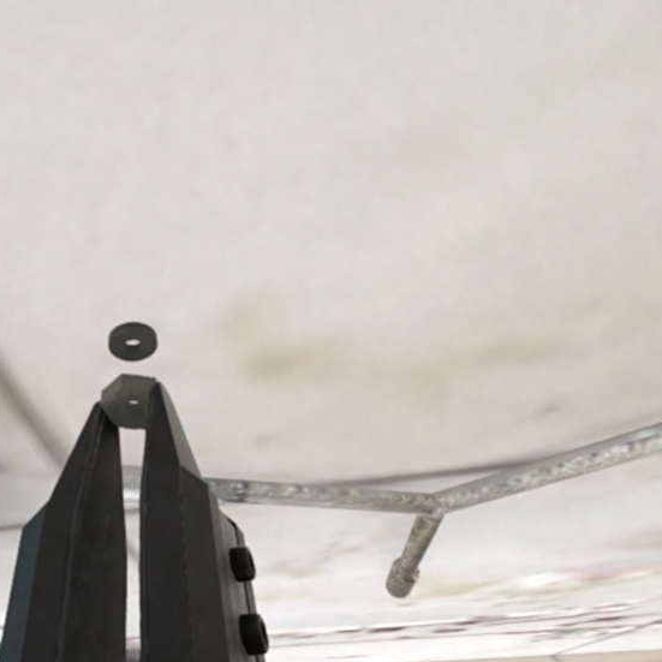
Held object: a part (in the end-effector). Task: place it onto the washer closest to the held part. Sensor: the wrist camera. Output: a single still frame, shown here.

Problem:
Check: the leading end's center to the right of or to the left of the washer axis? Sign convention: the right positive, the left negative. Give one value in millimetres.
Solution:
-0.2

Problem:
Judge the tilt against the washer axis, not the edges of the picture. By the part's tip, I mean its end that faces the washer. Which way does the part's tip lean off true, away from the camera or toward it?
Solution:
Away

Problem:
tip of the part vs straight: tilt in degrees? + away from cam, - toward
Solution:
+7°

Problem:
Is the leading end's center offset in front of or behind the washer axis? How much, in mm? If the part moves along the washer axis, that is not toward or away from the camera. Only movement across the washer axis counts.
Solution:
behind, 3.0 mm

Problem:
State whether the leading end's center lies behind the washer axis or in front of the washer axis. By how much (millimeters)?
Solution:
behind, 3.0 mm

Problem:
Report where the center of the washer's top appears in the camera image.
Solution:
(133, 346)

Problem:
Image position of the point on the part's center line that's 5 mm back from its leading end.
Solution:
(133, 407)

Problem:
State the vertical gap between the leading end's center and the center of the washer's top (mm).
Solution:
12.4 mm

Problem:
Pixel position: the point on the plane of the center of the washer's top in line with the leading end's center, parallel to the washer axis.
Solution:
(132, 354)

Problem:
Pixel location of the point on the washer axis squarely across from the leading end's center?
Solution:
(134, 385)
